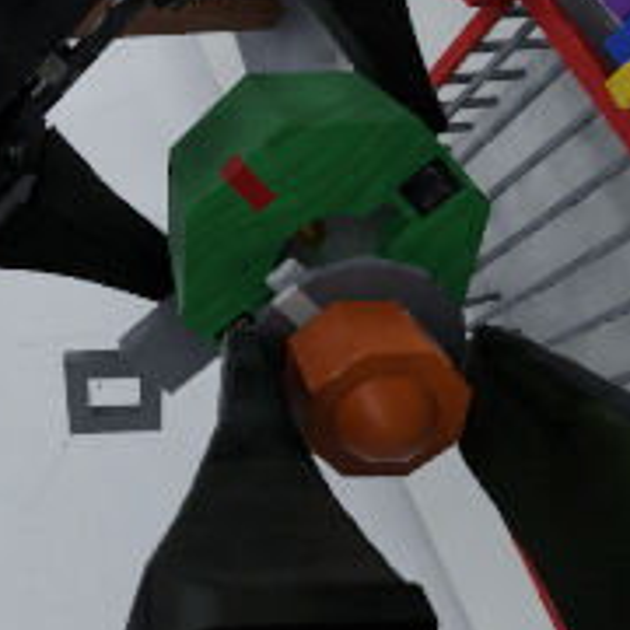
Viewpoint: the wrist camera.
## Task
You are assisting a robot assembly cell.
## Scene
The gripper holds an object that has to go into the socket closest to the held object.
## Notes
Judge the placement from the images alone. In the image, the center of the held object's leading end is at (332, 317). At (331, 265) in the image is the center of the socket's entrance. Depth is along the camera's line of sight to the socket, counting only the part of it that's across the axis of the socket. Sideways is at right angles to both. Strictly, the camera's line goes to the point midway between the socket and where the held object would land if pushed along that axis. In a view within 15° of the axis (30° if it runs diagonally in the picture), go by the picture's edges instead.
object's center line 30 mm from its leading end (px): (382, 411)
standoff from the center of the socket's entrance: 14.0 mm
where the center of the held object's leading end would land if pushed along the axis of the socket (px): (312, 281)

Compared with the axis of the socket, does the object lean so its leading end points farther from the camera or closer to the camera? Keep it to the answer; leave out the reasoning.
farther

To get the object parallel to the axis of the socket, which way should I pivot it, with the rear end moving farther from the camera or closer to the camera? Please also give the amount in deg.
farther, 4°

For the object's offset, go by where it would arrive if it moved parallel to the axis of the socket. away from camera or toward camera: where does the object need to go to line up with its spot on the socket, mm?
toward camera, 1.5 mm
